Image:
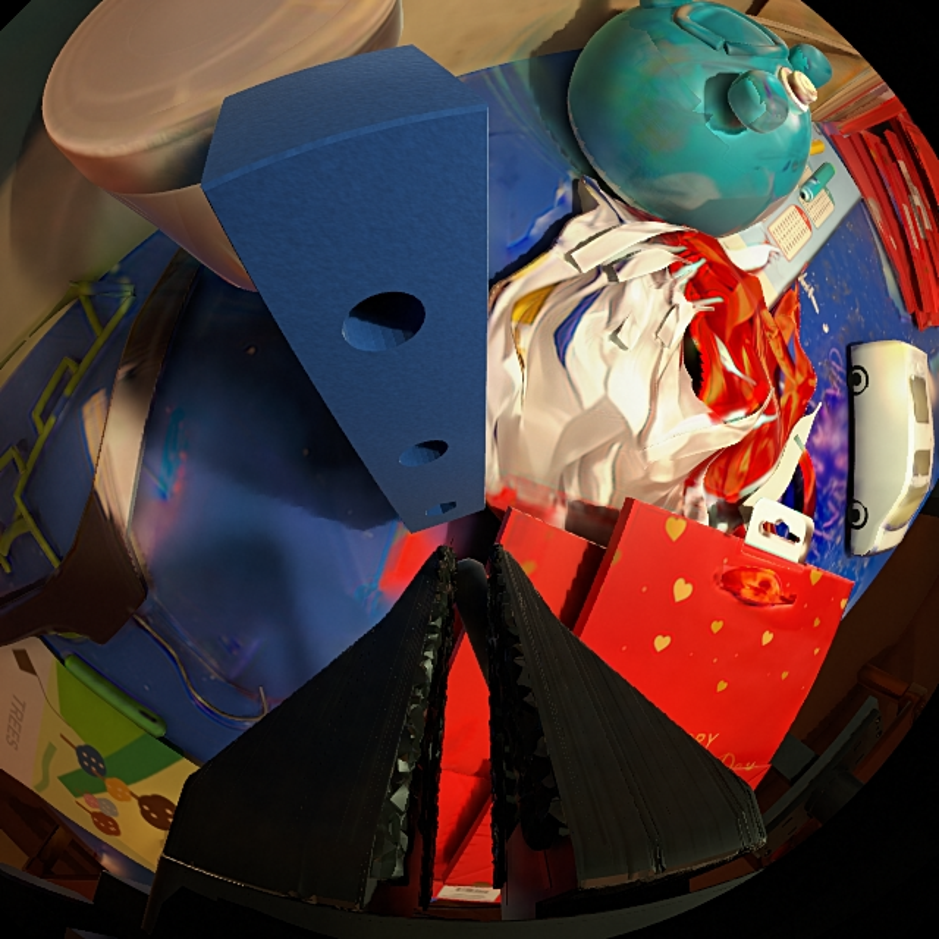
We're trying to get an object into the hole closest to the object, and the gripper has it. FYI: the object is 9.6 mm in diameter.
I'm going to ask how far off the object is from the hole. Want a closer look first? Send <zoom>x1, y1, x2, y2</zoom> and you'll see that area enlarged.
<zoom>290, 420, 590, 720</zoom>
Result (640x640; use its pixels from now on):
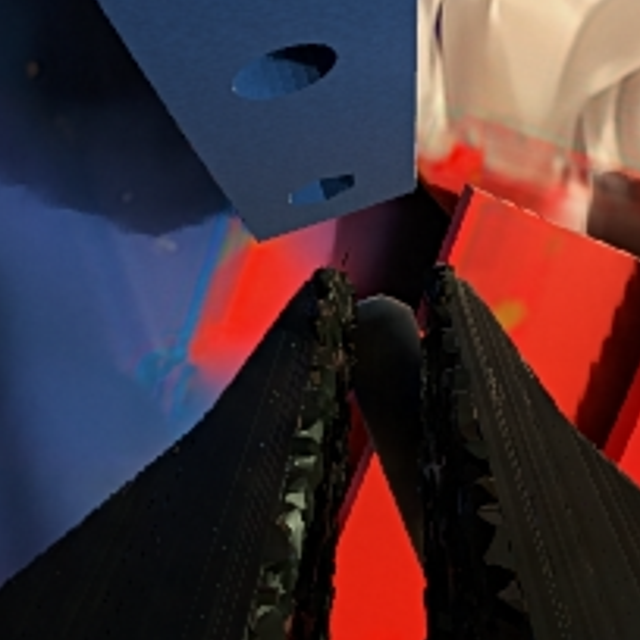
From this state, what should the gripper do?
Swing the object's tail end 14.9° to the near side, pivoting on its leading end. Shift the object 0.4 cm to the near side. Then guide it straight in.
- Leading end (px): (363, 302)
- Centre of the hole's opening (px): (285, 72)
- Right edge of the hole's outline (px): (337, 55)
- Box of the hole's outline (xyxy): [231, 43, 337, 99]
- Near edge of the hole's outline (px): (277, 49)
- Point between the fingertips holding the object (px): (386, 314)
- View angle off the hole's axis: 65.7°
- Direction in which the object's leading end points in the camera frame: [-0.34, -0.94, 0.09]
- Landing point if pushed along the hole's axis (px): (289, 86)
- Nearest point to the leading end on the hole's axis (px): (362, 295)
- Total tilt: 14.9°
